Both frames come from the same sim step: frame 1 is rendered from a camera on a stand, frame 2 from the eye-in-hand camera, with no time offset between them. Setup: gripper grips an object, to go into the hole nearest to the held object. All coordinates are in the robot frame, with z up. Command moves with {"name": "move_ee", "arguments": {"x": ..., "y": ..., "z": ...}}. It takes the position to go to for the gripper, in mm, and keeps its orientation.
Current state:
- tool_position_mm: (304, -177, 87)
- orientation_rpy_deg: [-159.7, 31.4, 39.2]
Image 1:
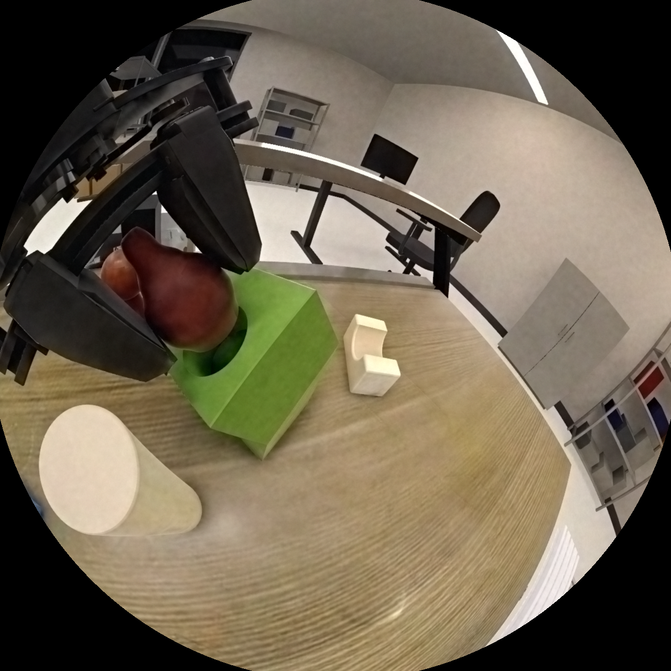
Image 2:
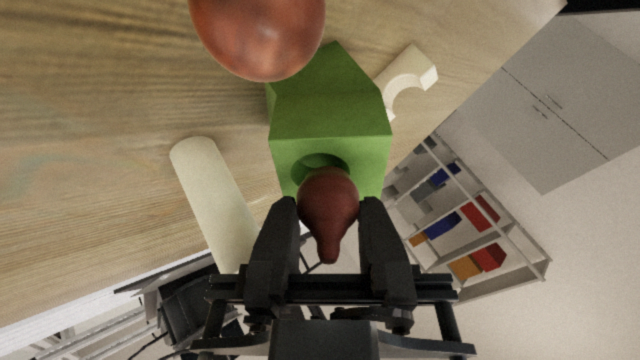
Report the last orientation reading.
[-159.7, 31.4, 39.2]
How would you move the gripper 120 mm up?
{"name": "move_ee", "arguments": {"x": 304, "y": -177, "z": 207}}
